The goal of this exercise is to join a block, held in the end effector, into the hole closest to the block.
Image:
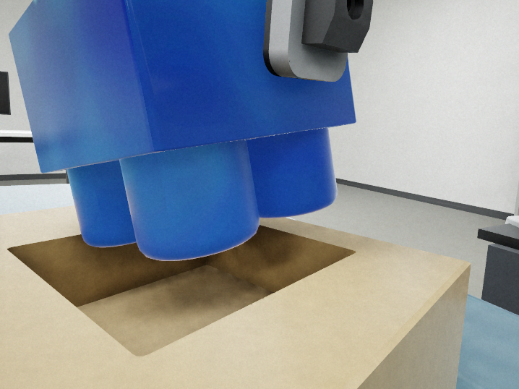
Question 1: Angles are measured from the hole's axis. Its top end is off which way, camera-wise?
Away from the camera.
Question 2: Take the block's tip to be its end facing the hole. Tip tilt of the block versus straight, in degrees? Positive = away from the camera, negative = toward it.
-4°
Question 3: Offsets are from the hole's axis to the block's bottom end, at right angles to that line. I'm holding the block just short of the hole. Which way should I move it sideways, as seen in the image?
Left.
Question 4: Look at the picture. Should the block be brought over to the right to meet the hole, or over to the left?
left
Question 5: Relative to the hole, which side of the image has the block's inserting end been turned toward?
Right
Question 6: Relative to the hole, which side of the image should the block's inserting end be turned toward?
Left
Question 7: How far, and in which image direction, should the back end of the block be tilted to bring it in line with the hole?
11° to the right
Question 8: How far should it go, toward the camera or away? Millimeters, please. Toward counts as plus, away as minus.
+4.4 mm
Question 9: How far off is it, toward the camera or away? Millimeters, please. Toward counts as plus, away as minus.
-4.4 mm
